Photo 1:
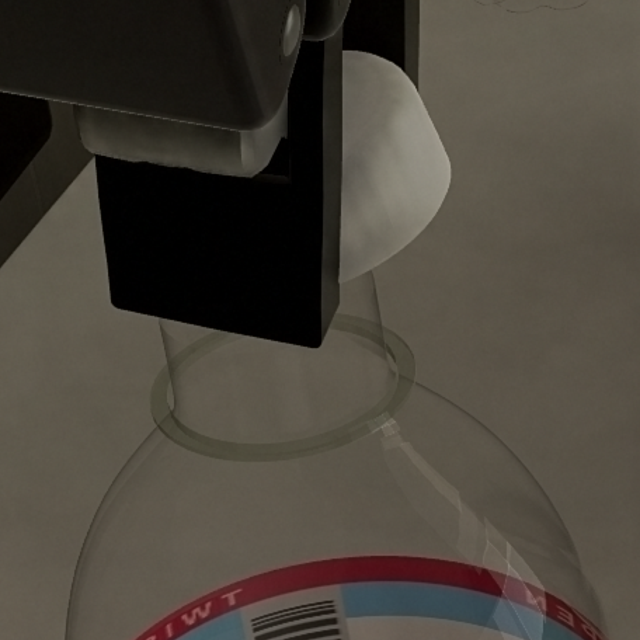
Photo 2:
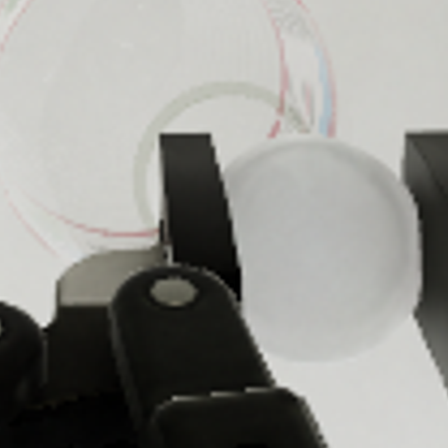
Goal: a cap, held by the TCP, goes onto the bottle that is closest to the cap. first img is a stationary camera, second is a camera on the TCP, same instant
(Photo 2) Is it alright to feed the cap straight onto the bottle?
Not yet. Tilt the cap's rear end 8 degrees right and 10 degrees down in the image, pivoting on its leading end. Move the cap 6.1 mm left and 4.8 mm up in the image. Then slide it straight on.

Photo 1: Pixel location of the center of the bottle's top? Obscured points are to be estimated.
(264, 295)

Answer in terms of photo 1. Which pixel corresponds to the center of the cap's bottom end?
(318, 215)

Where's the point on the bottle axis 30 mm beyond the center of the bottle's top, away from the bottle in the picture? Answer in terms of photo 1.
(214, 30)

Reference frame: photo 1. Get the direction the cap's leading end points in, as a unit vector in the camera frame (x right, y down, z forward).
[0.43, 0.80, 0.42]

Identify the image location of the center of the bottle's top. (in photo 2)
(246, 196)

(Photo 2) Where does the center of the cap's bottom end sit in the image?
(303, 242)

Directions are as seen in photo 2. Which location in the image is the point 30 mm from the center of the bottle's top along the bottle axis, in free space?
(314, 265)

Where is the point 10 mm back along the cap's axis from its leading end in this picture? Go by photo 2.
(316, 251)

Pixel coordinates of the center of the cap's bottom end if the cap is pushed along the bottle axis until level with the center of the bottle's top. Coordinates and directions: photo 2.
(289, 229)

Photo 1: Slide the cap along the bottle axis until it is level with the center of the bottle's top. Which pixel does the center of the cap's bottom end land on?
(327, 266)

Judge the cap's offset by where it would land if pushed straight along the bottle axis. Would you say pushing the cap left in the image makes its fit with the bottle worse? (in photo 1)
No

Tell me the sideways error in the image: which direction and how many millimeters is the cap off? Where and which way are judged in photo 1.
Right, 6.8 mm
